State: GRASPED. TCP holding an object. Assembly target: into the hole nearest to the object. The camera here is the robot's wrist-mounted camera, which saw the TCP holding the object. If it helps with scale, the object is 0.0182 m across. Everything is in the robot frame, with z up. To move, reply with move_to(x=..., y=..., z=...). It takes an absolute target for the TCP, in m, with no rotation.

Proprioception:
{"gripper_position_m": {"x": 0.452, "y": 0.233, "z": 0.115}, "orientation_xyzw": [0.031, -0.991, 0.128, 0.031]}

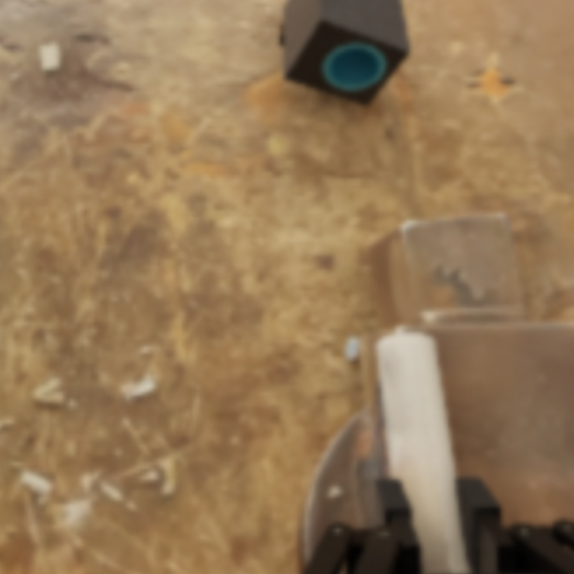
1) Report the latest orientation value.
[0.031, -0.991, 0.128, 0.031]
